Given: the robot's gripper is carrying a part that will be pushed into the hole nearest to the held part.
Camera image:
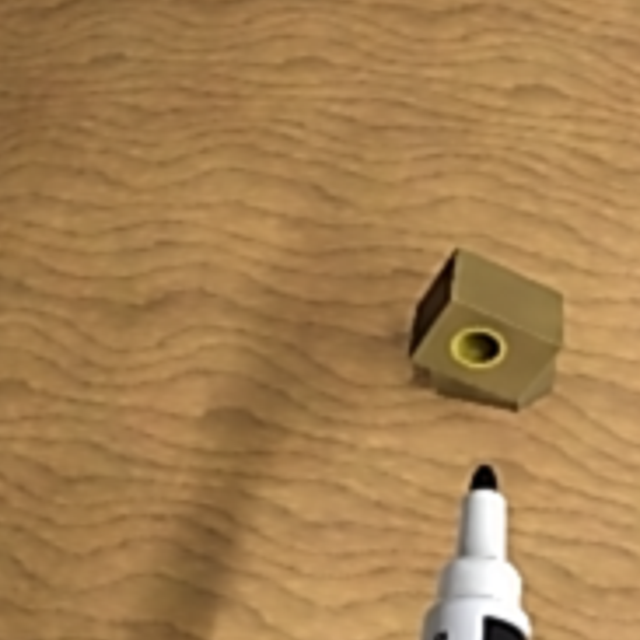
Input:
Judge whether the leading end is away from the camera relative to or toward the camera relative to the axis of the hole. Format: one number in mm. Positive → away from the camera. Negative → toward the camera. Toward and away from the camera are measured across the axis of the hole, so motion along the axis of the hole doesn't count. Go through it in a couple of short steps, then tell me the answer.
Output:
Leading end at (485, 466), hole at (478, 347)
Gap along the axis ≈ 23.1 mm
Pushed straight in, it lands at (492, 364)
Its miss has a component of 15.7 px away from the camera
Scale that way ≈ 4.32 px/mm
Offset = 15.7 / 4.32 = 3.6 mm
=> +3.6
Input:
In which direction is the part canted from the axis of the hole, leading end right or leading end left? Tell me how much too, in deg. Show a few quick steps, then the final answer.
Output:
Leading end at (485, 466)
20 mm back along its center line: (478, 574)
If it were straight, that would be at (479, 574)
The difference has a component of 0.8 px left
At about 7.11 px/mm, that's 0.8 / 7.11 = 0.1 mm
Its rear end leans asin(0.1 / 20) = 0° that way
=> 0 deg
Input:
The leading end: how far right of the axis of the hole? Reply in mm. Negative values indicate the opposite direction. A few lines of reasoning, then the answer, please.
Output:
Leading end at (485, 466), hole at (478, 347)
Gap along the axis ≈ 23.1 mm
Pushed straight in, it lands at (492, 364)
Its miss has a component of 15.3 px right
Scale that way ≈ 6.04 px/mm
Offset = 15.3 / 6.04 = 2.5 mm
=> +2.5
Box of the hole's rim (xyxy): [455, 331, 500, 364]
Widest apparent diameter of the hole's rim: 46 px
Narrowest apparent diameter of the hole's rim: 33 px
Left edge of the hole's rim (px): (455, 346)
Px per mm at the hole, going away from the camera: 4.4
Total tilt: 0 deg
